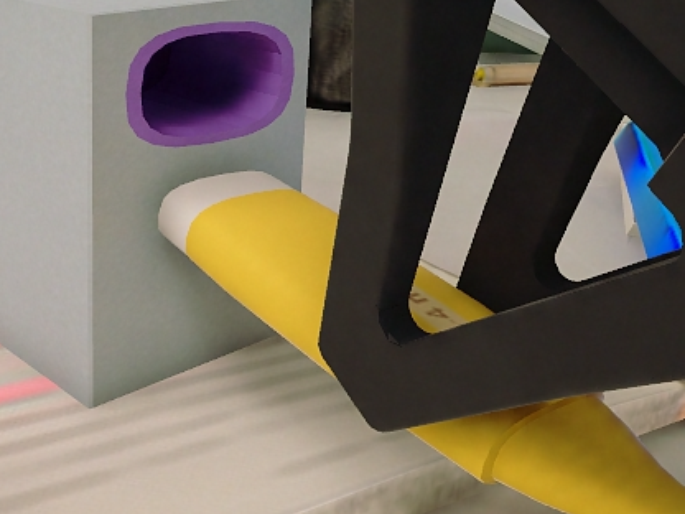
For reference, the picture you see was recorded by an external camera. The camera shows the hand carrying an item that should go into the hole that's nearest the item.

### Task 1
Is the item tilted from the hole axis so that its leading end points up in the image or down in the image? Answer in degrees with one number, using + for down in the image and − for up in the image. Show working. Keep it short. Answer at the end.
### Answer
Leading end at [213, 200]
50 mm back along its center line: [433, 356]
If it were straight, that would be at [460, 292]
The difference has a component of 69.8 px down in the image
At about 7.18 px/mm, that's 69.8 / 7.18 = 9.7 mm
Its tail end leans asin(9.7 / 50) = 11° that way, so its leading end points up in the image
Answer: -11

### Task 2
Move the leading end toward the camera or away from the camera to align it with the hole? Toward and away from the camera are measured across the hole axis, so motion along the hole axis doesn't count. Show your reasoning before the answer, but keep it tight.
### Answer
Leading end at [213, 200], hole at [215, 83]
Gap along the axis ≈ 1.4 mm
Pushed straight in, it lands at [207, 198]
Its miss has a component of 26.5 px away from the camera
Scale that way ≈ 4.08 px/mm
Offset = 26.5 / 4.08 = 6.5 mm
Answer: toward
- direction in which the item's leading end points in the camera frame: [-0.58, -0.40, 0.71]
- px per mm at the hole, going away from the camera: 4.2
